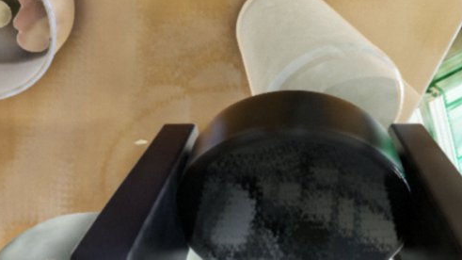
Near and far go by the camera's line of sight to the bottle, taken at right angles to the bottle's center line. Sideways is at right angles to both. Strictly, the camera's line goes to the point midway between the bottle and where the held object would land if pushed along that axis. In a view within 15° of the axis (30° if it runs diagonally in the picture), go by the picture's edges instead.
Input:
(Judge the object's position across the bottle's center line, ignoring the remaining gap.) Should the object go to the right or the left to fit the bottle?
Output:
It should go to the right.

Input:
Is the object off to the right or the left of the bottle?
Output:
It's off to the left.

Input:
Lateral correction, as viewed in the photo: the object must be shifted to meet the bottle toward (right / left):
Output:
Right

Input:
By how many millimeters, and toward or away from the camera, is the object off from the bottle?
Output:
8.2 mm toward the camera.

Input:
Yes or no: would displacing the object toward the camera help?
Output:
No

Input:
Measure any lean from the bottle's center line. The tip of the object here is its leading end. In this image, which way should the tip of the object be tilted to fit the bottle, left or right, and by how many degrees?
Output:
Left, 13 degrees

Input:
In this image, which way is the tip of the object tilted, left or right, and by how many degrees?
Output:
Right, 13 degrees
